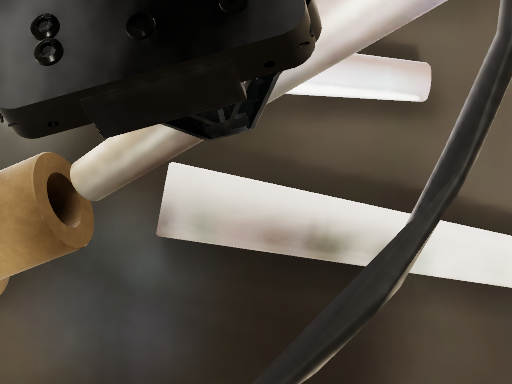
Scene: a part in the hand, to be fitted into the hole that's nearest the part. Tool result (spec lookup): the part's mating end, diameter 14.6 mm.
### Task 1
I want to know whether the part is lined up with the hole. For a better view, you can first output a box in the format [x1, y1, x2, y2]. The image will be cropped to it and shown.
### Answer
[0, 30, 250, 280]
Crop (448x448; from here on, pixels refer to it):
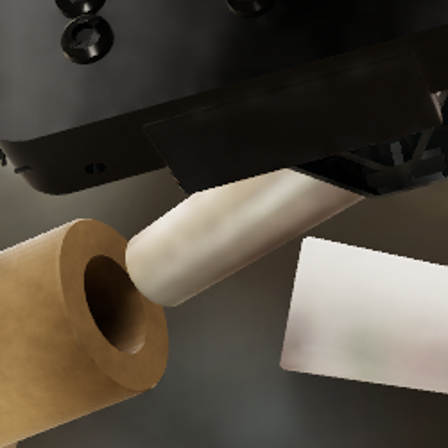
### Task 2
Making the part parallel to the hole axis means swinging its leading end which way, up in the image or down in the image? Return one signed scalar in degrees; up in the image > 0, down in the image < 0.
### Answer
9
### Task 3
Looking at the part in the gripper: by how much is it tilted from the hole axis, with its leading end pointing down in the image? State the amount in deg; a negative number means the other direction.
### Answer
9
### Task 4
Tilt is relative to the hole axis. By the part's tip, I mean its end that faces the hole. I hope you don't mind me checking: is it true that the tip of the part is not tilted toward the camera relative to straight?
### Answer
Yes
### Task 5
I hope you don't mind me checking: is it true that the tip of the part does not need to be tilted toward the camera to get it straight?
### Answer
No
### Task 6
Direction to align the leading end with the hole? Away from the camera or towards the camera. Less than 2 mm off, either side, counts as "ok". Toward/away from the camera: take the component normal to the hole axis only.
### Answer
towards
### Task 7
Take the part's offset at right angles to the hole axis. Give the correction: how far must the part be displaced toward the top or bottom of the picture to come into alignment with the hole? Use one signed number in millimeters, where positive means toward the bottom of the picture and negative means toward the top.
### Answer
+2.4 mm
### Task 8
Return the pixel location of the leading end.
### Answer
[152, 273]
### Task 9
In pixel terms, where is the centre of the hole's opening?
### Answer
[115, 304]
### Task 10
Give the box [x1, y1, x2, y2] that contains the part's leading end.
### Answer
[122, 237, 181, 309]
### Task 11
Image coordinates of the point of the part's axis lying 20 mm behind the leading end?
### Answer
[239, 217]
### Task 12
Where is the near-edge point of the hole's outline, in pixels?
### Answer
[90, 314]
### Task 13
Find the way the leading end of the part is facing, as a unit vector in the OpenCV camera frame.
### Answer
[-0.75, 0.44, 0.49]
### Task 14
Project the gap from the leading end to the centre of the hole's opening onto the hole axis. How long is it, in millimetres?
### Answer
6.6 mm
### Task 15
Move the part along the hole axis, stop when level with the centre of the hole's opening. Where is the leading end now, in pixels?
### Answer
[119, 286]
